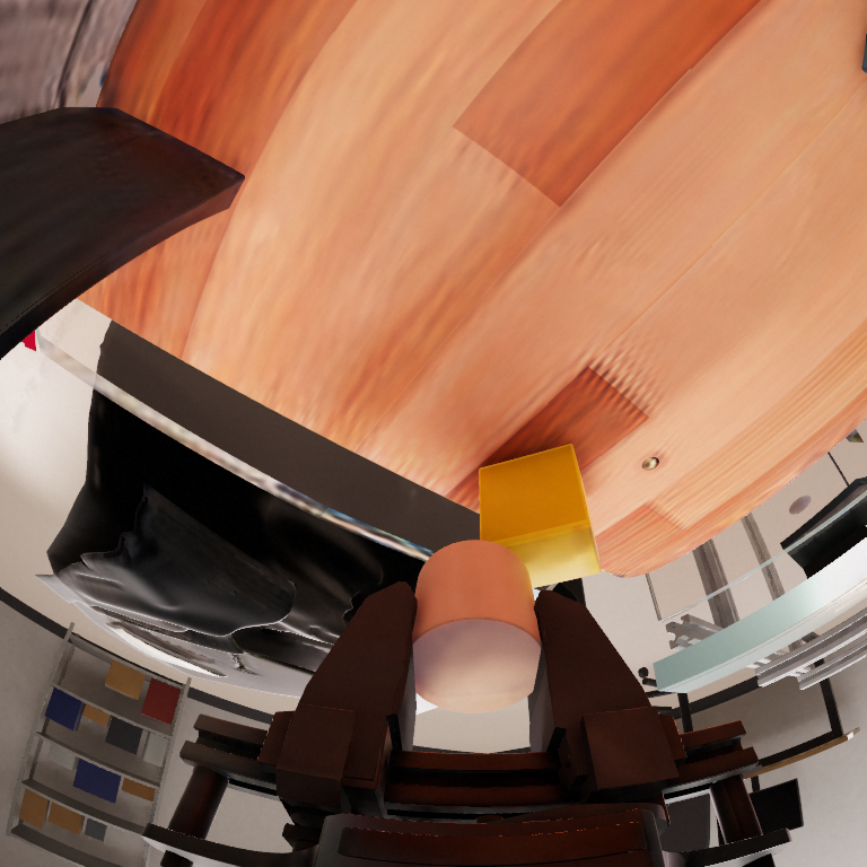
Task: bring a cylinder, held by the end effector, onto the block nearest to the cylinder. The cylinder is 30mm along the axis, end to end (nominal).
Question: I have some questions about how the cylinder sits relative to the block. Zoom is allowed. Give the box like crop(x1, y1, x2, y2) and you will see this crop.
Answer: crop(260, 400, 680, 820)
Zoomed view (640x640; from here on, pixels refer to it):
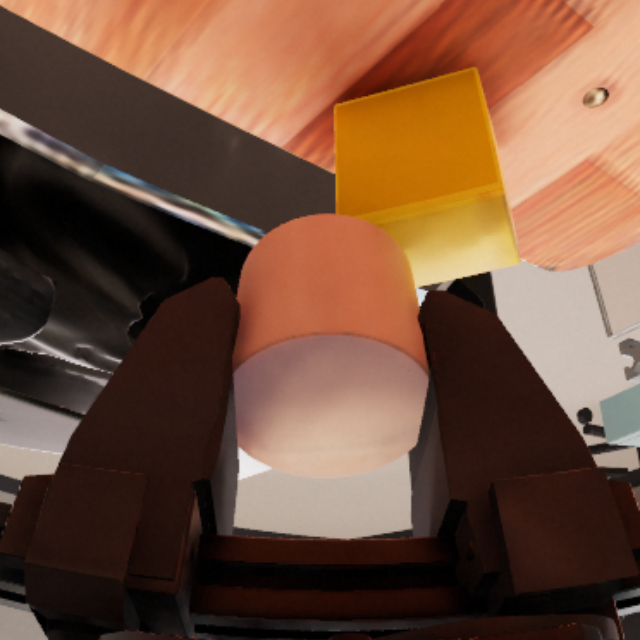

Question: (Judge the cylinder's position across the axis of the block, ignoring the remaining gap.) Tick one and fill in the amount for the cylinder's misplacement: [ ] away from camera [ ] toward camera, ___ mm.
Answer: Toward camera, 5 mm

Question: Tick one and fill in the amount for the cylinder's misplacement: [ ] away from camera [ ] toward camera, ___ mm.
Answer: Toward camera, 5 mm

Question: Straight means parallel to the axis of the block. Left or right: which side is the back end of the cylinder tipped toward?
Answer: Right

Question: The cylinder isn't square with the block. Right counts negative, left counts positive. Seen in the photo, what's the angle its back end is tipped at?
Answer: -3°
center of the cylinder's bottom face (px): [326, 286]
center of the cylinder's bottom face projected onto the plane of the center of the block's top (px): [326, 242]

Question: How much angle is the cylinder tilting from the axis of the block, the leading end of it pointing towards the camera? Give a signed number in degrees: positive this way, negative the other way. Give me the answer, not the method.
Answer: -26
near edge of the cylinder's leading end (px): [316, 212]
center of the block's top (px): [435, 249]
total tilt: 26 deg
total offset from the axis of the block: 20 mm
